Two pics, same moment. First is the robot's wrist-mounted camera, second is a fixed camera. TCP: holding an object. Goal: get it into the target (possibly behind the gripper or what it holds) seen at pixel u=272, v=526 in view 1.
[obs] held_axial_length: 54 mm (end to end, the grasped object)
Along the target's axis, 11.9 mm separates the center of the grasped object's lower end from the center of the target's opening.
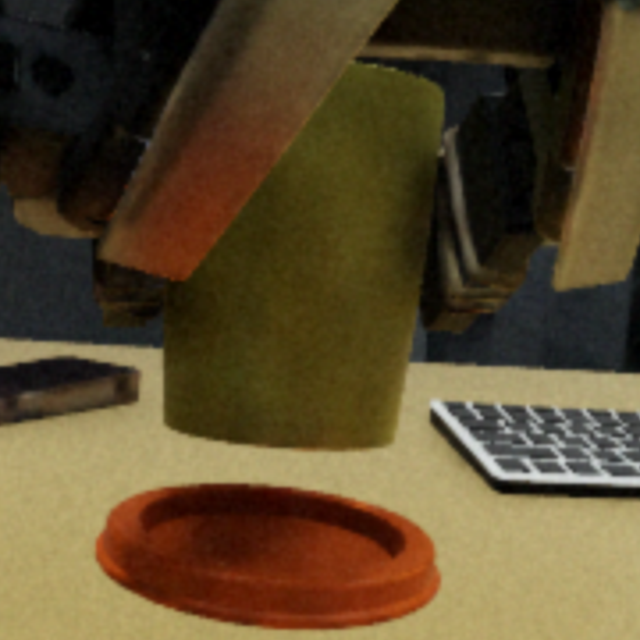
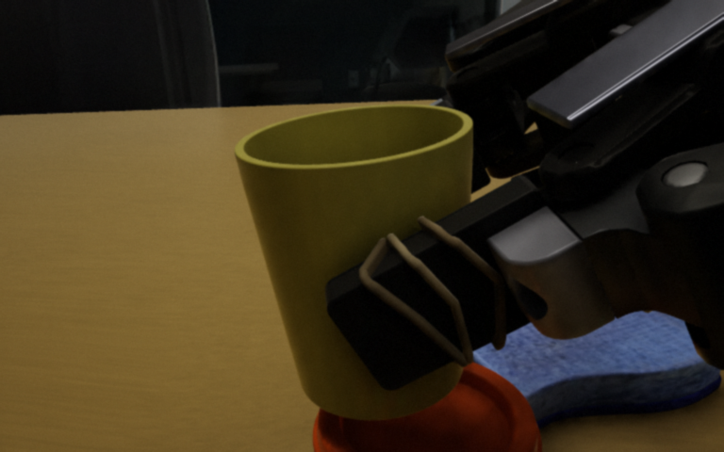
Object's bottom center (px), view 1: x=279, y=434
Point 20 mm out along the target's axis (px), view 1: x=285, y=394
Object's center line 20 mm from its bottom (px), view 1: x=289, y=305
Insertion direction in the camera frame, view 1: [-0.05, 0.99, 0.11]
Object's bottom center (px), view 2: x=381, y=367
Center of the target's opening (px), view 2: x=425, y=412
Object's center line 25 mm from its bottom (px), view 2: x=369, y=266
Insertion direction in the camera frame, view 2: [0.02, 0.92, 0.38]
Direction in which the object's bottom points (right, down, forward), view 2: [0.11, 0.92, 0.37]
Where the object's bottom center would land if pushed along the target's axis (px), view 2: x=381, y=411
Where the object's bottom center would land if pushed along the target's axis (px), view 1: x=271, y=508
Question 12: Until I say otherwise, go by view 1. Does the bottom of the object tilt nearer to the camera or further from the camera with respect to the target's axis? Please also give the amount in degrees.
5° nearer
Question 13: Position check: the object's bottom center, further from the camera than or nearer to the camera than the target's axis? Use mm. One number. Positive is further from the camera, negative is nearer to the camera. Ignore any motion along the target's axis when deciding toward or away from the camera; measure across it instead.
10.0
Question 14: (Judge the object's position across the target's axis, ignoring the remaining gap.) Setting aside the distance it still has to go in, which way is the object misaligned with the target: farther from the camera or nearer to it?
Farther
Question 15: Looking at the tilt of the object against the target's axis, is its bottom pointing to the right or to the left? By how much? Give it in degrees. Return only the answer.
0°
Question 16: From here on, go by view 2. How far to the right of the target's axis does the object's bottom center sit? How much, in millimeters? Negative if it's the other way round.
-10.0
